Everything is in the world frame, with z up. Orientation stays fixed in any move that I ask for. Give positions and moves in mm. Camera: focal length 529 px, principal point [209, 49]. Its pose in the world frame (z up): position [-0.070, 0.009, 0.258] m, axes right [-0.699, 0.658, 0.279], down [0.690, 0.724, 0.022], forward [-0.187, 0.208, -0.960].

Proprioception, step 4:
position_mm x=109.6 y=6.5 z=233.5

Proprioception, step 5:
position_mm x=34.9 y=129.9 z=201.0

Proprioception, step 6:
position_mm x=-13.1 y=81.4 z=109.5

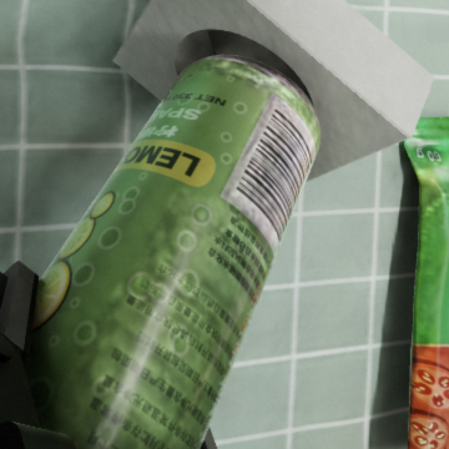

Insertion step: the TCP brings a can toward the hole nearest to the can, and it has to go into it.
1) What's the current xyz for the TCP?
x=-13.1 y=81.4 z=109.5
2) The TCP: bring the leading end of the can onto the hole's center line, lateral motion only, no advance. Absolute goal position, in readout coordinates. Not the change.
x=-11.9 y=76.0 z=107.2
